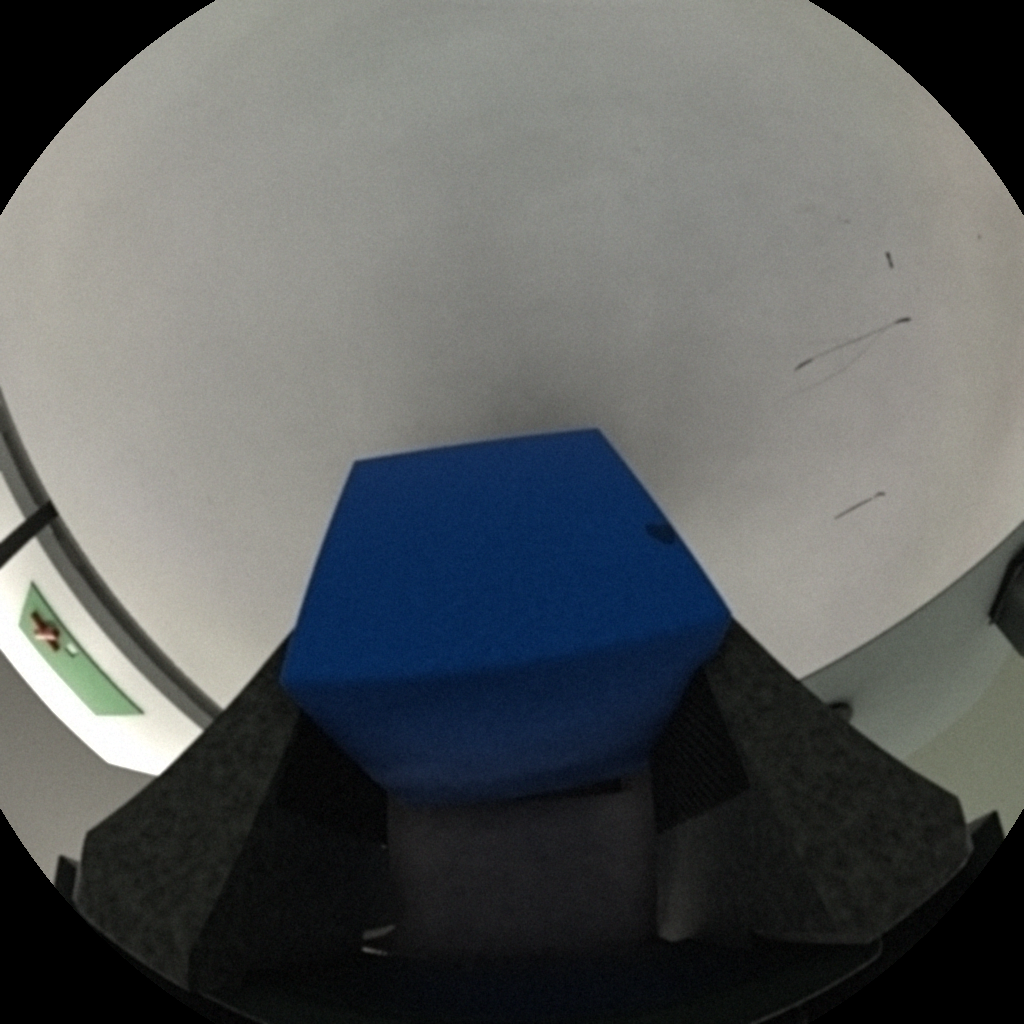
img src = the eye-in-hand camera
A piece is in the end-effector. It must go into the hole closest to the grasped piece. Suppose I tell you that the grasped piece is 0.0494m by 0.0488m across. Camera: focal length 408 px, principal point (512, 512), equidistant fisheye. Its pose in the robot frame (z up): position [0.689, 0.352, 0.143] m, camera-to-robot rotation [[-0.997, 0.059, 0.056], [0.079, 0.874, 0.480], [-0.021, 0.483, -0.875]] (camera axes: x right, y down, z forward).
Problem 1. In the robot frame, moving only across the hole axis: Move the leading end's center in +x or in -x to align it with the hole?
-x

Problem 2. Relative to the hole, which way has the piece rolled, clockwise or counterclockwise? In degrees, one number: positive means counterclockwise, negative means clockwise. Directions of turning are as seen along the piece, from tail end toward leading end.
8

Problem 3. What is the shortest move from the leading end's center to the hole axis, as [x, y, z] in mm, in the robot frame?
[-1.7, 0.0, -5.3]

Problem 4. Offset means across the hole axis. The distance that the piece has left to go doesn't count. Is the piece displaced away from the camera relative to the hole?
No

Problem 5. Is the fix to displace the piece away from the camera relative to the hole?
Yes

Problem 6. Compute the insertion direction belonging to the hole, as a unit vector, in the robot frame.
[0.00, 1.00, 0.00]

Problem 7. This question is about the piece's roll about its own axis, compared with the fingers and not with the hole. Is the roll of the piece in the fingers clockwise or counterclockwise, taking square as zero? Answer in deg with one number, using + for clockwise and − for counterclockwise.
-6

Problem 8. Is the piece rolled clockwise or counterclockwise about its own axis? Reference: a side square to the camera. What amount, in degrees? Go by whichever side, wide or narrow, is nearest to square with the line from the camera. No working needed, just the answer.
0°

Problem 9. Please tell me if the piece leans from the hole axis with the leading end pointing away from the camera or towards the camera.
away

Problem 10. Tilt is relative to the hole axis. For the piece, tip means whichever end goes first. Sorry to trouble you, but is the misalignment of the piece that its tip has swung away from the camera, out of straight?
Yes

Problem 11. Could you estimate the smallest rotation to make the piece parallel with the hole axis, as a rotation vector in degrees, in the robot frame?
[6, 0, 0]

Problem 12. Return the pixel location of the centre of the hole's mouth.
(524, 711)

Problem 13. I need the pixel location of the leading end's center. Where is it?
(512, 693)

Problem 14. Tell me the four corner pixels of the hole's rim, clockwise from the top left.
(444, 645), (605, 638), (633, 790), (416, 795)

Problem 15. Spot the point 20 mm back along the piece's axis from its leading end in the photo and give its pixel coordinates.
(504, 642)

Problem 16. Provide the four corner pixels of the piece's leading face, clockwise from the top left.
(409, 624), (589, 598), (650, 769), (406, 807)

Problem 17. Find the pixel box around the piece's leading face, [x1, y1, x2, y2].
[406, 598, 650, 807]

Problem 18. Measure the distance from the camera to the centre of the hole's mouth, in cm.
11.0 cm

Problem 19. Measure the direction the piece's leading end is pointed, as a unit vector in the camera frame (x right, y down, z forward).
[0.07, 0.81, 0.58]

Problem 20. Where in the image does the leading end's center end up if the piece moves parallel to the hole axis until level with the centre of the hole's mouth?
(517, 729)
